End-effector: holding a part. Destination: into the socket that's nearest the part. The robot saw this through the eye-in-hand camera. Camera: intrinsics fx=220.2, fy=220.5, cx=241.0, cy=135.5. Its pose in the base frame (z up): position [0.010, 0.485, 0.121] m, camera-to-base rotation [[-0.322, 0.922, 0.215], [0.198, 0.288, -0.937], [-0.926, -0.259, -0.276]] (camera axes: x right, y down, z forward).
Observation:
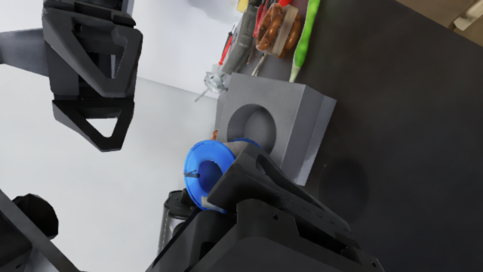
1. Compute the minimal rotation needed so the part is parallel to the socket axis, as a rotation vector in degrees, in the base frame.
[5, -2, 2]
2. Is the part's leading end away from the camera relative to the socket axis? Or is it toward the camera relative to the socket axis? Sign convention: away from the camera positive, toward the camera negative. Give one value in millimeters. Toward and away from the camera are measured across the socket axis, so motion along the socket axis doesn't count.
+5.4
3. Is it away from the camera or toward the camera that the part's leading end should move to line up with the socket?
toward
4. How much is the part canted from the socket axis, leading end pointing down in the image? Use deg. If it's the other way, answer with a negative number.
-5
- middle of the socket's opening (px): (249, 133)
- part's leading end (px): (243, 166)
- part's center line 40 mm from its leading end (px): (210, 176)
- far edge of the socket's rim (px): (226, 136)
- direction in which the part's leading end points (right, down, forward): [0.55, -0.05, 0.83]
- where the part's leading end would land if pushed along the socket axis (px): (245, 166)
